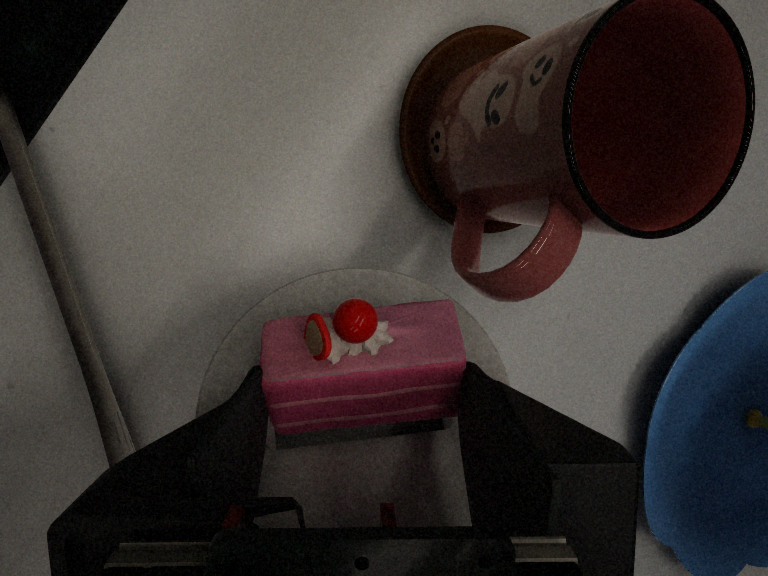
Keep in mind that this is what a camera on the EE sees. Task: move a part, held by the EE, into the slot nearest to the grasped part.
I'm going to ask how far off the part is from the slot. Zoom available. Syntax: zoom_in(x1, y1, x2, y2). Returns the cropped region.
zoom_in(160, 190, 500, 530)
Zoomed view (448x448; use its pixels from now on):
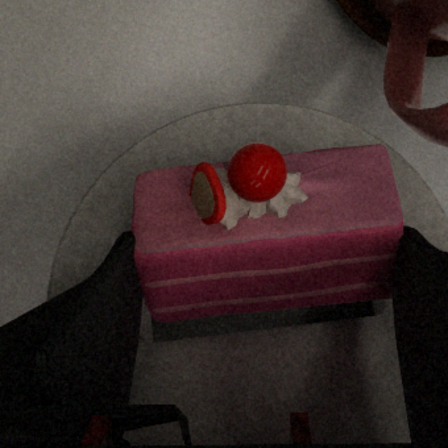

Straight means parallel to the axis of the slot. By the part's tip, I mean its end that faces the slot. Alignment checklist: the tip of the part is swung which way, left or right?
right

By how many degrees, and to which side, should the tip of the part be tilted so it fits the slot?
2° to the left

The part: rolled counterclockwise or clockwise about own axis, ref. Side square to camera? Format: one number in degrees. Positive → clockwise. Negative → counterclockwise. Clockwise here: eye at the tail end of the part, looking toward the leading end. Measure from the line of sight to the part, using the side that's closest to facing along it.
2

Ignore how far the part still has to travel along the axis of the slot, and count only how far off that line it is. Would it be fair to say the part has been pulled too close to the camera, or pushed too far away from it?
pushed

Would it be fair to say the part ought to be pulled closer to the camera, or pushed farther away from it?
pulled

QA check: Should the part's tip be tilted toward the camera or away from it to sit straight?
The tip should be tilted 11° away from the camera.

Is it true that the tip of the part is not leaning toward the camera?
No

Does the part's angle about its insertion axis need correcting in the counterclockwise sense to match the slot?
Yes.

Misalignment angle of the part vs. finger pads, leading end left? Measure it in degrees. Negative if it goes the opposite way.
-4
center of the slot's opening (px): (258, 276)
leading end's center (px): (269, 267)
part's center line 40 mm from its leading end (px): (257, 183)
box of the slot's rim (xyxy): [133, 211, 389, 351]
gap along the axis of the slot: 4 mm
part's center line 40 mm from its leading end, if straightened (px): (266, 211)
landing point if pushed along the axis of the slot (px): (270, 271)
